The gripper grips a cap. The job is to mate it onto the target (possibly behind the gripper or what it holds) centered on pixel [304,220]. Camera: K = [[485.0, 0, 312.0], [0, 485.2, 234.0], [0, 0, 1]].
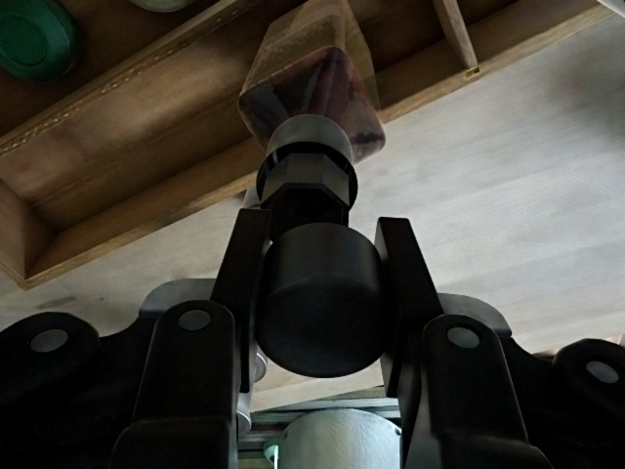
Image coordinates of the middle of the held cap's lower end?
(322, 272)
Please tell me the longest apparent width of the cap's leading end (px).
121 px
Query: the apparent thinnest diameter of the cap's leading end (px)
94 px
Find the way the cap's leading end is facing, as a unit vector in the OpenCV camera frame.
[0.02, -0.57, 0.82]
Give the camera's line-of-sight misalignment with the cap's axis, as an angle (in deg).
39°
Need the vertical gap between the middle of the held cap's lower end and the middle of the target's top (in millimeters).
12.8 mm
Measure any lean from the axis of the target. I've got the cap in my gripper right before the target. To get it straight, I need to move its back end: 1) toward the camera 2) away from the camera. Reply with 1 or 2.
2
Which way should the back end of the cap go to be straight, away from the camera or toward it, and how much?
Away from the camera, 2 degrees.
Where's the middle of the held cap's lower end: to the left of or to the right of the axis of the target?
right
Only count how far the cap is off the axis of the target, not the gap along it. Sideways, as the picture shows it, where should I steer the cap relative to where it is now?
Further left
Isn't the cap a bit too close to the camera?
No
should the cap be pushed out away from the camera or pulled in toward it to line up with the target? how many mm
pulled in toward the camera, 4.7 mm
